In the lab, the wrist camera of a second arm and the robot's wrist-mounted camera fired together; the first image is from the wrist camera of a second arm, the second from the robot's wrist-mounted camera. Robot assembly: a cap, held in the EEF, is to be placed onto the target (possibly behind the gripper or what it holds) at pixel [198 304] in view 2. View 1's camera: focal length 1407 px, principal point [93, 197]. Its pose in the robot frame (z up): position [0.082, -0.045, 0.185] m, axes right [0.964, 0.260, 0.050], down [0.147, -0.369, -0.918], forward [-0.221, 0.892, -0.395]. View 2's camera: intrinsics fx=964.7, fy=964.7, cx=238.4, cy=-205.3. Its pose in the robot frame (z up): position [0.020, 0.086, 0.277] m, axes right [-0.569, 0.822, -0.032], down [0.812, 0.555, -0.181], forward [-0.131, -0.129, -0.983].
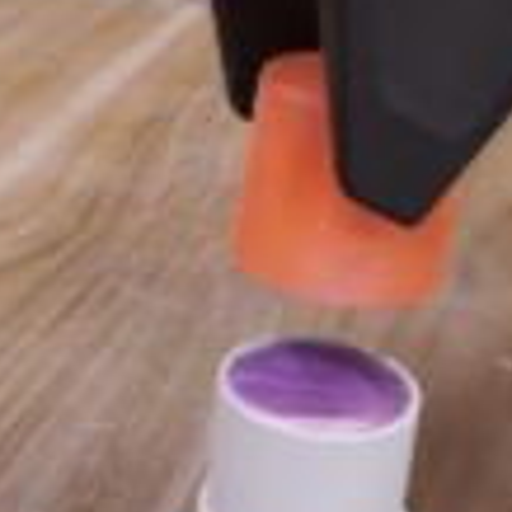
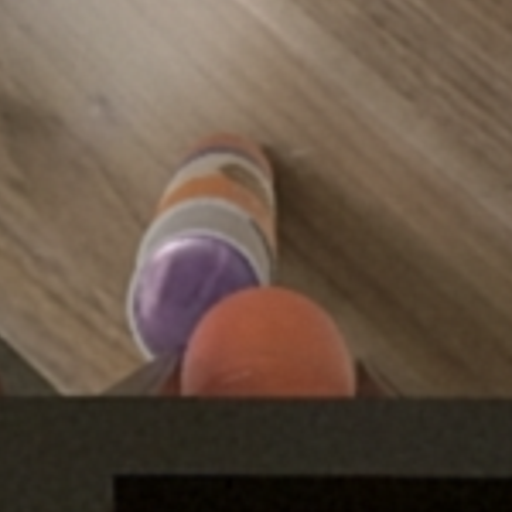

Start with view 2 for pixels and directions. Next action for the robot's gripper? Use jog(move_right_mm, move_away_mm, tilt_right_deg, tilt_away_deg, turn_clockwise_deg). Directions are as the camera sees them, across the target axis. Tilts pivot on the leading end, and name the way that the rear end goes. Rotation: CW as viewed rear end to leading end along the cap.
jog(-12.6, -5.8, -1, -4, 0)
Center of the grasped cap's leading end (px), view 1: [333, 263]
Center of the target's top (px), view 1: [318, 382]
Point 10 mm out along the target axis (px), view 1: [328, 310]
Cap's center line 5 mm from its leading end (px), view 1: [340, 227]
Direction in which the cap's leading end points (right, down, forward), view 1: [-0.12, 0.93, 0.35]
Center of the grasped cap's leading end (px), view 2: [267, 374]
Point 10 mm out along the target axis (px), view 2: [193, 325]
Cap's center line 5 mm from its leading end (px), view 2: [267, 390]
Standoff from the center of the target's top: 9.8 mm
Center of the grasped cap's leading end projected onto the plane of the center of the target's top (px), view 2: [267, 350]
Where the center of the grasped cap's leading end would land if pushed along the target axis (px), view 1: [324, 330]
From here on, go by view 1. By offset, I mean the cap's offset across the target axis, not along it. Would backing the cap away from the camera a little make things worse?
Yes
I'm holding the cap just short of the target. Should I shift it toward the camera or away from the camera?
I should shift it toward the camera.
